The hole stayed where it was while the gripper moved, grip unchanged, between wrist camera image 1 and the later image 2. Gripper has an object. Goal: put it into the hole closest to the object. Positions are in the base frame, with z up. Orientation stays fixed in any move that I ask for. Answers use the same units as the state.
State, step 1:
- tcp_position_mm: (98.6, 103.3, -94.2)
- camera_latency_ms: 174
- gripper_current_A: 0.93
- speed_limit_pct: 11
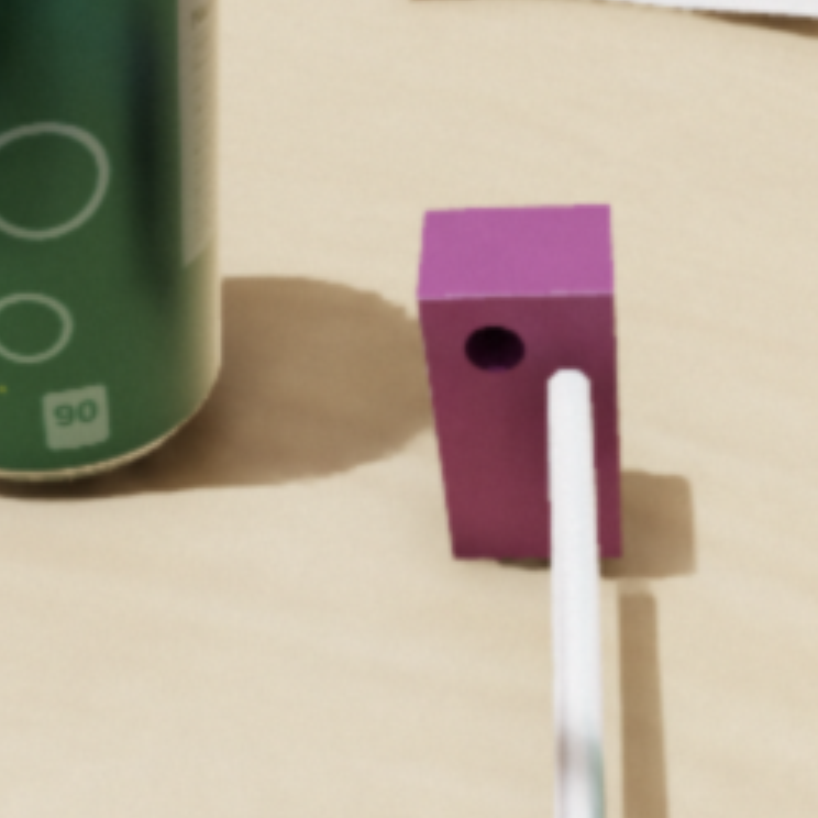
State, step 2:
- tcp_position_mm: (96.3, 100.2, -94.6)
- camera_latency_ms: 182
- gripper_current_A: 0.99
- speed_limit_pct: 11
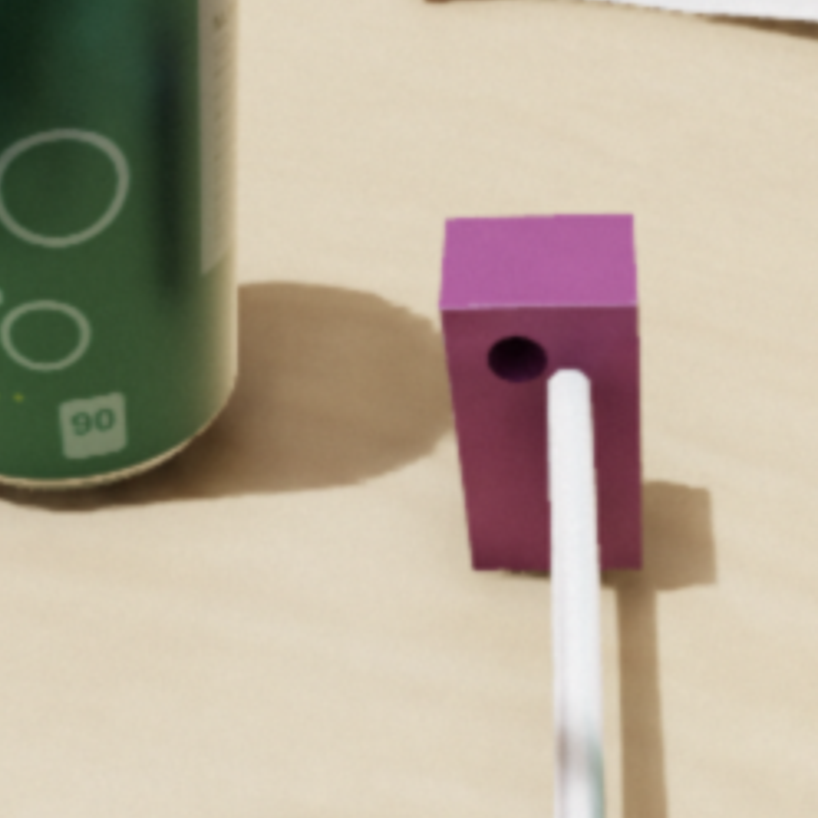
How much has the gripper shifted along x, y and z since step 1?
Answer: (-2.3, -3.1, -0.4)

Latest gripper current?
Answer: 0.99 A

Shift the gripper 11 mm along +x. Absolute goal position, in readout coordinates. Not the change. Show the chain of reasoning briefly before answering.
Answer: Now at (96.3, 100.2, -94.6)
Move by (11.0, 0.0, 0.0)
x: 96.3 + 11.0 = 107.3
y: 100.2 + 0.0 = 100.2
z: -94.6 + 0.0 = -94.6
=> (107.3, 100.2, -94.6)
